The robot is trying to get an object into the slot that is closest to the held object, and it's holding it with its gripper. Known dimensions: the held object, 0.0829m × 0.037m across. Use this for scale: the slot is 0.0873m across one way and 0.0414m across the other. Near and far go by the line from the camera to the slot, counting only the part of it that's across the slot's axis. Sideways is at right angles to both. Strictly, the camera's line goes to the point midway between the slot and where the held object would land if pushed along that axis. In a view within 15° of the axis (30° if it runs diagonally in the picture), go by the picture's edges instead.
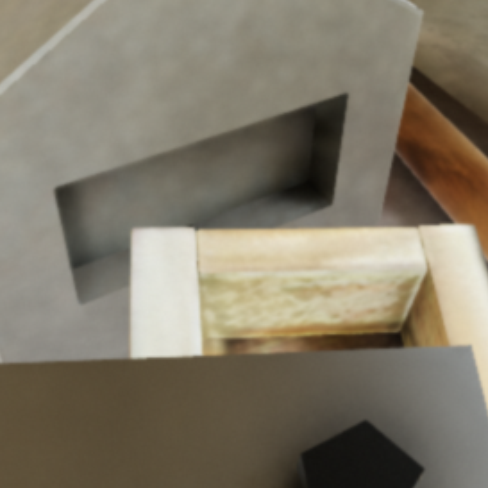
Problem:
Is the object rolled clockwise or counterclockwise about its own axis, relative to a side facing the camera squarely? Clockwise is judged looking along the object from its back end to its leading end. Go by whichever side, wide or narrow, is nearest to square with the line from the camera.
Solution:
Clockwise
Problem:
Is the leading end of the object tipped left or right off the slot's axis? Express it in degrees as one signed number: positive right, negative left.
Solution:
27
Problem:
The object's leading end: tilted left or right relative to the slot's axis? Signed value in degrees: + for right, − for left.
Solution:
27
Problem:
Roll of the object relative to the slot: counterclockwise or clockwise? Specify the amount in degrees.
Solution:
0°
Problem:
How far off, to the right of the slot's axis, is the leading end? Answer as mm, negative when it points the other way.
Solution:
3.7
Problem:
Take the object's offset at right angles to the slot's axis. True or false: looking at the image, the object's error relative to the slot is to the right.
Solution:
True
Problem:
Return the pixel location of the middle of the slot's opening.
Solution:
(215, 197)
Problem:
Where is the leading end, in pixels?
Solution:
(300, 270)
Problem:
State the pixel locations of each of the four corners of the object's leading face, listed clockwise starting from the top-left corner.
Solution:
(129, 226), (475, 222), (434, 306), (139, 314)
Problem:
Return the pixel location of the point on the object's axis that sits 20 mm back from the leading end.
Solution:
(309, 337)
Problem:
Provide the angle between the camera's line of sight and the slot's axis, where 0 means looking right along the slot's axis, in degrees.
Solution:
48°
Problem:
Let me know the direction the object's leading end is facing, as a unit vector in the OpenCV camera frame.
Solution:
[-0.12, -0.85, 0.52]
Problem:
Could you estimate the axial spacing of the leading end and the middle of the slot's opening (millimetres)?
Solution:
36.4 mm
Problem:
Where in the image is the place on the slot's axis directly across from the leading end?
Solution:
(287, 278)
